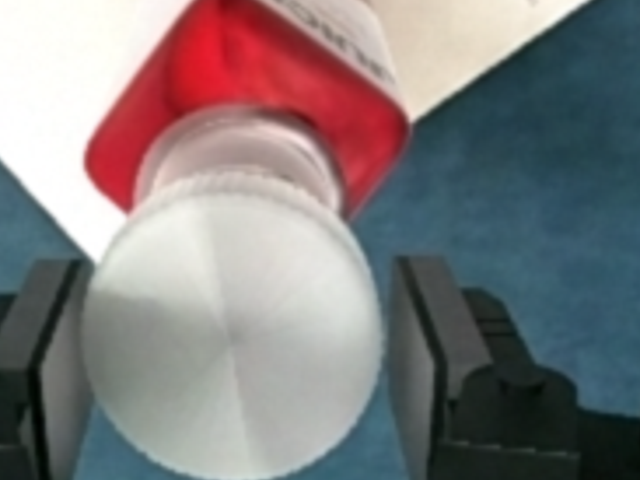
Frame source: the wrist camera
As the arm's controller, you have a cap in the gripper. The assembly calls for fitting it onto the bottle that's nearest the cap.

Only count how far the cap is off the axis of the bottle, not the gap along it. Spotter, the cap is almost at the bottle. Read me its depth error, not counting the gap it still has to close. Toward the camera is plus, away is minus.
+8.6 mm
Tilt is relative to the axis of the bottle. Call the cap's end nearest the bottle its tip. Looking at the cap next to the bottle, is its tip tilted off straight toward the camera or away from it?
Its tip is tilted off away from the camera.
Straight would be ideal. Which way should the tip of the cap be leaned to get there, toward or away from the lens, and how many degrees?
Toward the lens, 15.7°
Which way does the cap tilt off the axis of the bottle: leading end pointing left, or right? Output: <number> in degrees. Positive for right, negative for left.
0.6
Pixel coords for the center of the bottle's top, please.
x=239, y=255
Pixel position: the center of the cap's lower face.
x=235, y=308
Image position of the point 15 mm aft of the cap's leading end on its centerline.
x=232, y=338
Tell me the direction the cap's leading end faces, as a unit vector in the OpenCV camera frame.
[0.01, -0.22, 0.98]
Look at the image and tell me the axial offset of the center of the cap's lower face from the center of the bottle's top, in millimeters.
32.1 mm
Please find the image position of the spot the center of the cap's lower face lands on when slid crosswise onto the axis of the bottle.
x=236, y=357
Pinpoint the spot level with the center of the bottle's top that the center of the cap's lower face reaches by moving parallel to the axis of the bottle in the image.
x=238, y=210
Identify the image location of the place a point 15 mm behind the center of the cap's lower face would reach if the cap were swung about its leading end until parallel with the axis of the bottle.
x=233, y=366
